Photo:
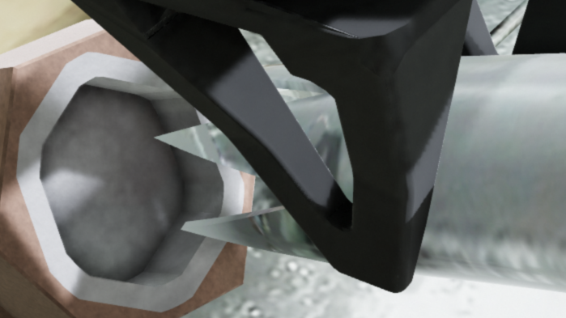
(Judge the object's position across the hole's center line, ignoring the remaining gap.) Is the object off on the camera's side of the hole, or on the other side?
the other side
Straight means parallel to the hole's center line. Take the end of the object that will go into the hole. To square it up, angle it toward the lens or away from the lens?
Away from the lens
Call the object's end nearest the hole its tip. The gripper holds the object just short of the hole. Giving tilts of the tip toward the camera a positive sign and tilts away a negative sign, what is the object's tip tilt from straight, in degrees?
+3°
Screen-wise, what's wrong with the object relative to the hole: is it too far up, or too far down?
It's too far up on the screen.
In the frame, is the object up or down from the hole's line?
It's up from the line in the frame.
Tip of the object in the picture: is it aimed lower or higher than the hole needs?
higher
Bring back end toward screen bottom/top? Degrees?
Toward screen top, 2°
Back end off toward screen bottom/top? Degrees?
Toward screen bottom, 2°
